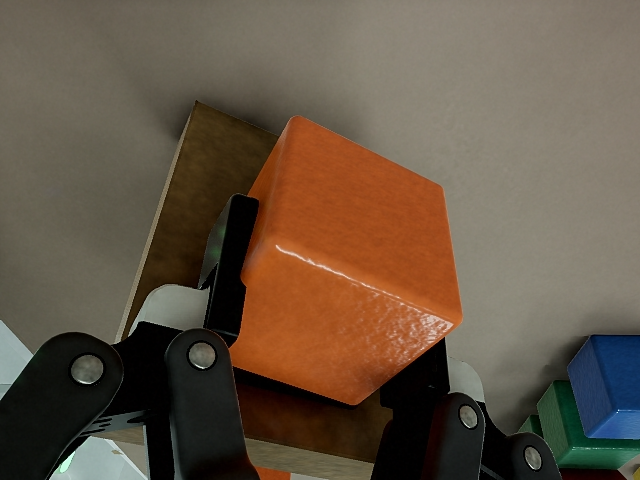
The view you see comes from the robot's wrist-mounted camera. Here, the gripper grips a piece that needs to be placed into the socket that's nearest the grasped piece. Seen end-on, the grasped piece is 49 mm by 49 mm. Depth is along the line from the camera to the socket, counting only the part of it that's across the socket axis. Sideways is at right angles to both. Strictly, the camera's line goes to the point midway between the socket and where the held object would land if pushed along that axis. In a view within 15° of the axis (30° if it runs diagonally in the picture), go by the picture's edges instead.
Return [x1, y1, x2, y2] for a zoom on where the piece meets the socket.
[130, 160, 450, 480]
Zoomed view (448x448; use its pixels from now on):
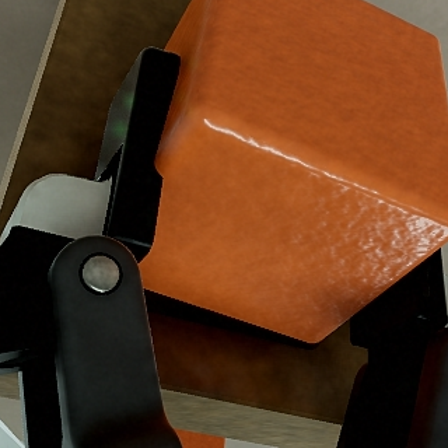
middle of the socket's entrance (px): [221, 215]
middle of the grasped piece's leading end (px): [221, 212]
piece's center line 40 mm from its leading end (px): [315, 97]
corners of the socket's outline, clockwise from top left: [131, 89], [319, 155], [320, 352], [88, 297]
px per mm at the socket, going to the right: 4.5
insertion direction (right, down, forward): [-0.47, 0.53, 0.71]
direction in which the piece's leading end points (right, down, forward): [-0.46, 0.61, 0.65]
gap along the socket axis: 4.2 mm
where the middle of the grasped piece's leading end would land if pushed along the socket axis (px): [213, 220]

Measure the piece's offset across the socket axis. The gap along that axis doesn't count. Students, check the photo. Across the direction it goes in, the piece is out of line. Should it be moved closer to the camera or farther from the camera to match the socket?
Farther

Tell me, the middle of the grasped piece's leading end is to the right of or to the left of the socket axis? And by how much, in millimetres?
left, 0.5 mm

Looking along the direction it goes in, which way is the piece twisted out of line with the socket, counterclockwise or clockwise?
It's twisted 5° clockwise out of line.

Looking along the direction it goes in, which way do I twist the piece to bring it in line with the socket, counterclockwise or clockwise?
Twist it 5° counterclockwise.

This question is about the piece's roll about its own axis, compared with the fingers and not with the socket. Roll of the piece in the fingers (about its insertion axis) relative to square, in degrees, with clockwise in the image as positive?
6°

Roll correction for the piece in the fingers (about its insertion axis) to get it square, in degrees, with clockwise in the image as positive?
-6°

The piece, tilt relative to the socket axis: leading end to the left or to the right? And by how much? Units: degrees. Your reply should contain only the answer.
right, 3°

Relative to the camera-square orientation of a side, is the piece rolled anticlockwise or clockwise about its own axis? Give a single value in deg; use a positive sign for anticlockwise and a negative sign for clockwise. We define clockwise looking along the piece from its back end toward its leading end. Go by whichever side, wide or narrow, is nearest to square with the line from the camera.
25

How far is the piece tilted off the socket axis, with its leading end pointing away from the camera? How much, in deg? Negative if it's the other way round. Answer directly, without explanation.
-4

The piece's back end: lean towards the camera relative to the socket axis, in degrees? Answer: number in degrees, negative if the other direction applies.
-4
